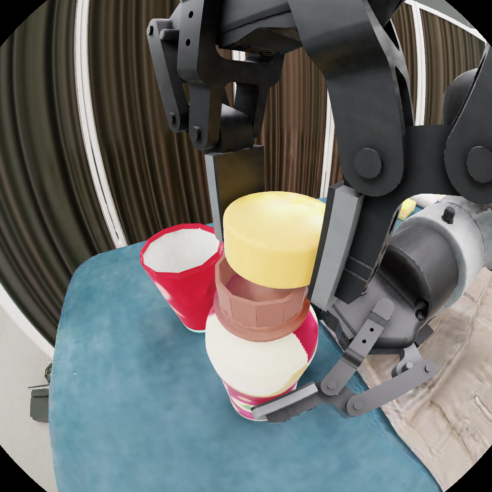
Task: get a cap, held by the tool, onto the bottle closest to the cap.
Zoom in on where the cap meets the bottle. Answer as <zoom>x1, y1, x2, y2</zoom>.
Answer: <zoom>180, 140, 410, 370</zoom>
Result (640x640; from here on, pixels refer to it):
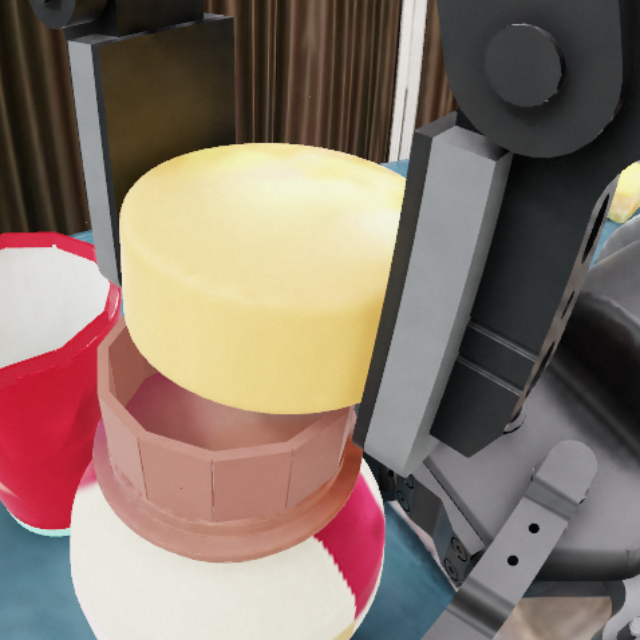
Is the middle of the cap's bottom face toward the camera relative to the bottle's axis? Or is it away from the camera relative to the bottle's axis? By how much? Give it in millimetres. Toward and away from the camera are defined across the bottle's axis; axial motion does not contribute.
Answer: away, 5 mm
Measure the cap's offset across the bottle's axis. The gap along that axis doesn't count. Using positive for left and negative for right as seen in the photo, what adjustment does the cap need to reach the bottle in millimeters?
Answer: +5 mm
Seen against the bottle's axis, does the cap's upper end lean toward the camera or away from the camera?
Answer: away
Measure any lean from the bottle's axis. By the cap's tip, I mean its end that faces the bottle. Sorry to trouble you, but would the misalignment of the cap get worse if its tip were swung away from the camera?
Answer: No
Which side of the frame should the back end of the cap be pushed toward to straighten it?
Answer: Left
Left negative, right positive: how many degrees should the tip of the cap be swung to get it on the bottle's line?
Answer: 2.0°
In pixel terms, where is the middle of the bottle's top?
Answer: [229, 353]
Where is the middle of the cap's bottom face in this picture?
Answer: [272, 313]
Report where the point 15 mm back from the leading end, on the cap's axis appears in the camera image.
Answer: [282, 208]
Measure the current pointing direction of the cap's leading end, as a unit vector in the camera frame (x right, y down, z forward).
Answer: [0.00, 0.82, 0.57]
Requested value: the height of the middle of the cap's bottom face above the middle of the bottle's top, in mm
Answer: 2 mm
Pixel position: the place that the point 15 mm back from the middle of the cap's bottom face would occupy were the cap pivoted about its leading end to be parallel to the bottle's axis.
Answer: [278, 210]
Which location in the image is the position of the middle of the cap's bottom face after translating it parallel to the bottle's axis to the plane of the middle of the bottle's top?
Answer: [271, 327]
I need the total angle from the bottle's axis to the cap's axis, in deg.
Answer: 2.7°
